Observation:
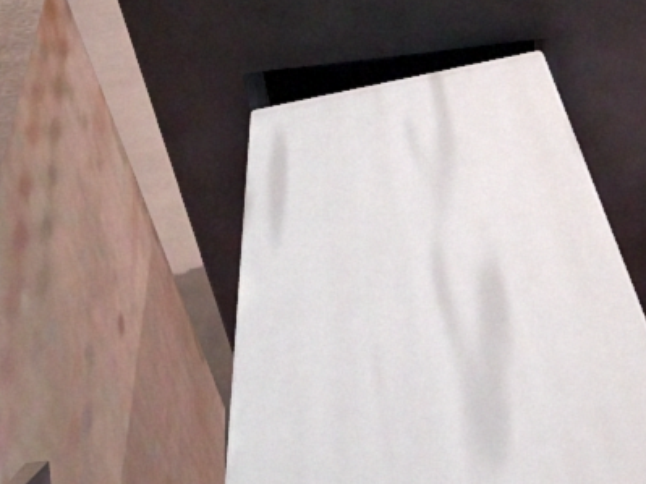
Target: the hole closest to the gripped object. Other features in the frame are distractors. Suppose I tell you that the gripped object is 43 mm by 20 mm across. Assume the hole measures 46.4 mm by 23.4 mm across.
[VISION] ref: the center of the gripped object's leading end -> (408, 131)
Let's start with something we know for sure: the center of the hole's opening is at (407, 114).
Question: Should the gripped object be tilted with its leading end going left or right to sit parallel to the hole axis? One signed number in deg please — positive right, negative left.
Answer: +1
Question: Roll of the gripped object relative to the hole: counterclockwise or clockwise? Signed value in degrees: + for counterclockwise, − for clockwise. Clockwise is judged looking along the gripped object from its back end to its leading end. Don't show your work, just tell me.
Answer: +6
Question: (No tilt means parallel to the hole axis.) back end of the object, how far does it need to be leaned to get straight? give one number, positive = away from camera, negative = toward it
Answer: +4°
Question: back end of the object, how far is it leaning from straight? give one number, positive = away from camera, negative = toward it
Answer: -4°
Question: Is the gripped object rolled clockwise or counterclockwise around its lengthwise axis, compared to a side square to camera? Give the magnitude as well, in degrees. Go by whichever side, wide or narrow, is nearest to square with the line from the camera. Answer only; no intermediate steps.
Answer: 4° counterclockwise
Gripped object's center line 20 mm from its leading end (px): (423, 226)
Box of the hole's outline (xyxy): [241, 36, 558, 185]
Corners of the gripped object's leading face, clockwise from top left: (249, 109), (541, 48), (555, 151), (284, 208)
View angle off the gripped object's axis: 39°
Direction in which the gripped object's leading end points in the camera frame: [-0.11, -0.53, 0.84]
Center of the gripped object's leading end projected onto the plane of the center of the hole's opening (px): (406, 113)
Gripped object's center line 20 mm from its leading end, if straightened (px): (421, 234)
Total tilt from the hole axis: 4°
